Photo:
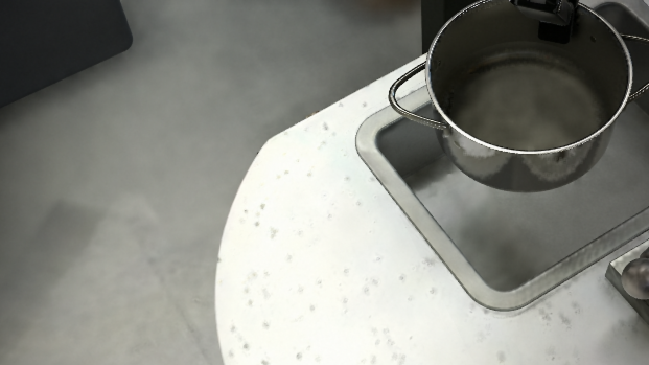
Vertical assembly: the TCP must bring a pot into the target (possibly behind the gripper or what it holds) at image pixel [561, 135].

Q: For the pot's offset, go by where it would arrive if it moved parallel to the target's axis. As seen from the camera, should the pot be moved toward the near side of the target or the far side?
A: far
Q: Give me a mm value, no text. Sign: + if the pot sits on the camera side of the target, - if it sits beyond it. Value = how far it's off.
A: 18.2
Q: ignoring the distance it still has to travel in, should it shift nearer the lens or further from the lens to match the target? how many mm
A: further from the lens, 18.2 mm
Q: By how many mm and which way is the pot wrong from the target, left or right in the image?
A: 28.0 mm left
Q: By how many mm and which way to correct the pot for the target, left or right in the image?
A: 28.0 mm right
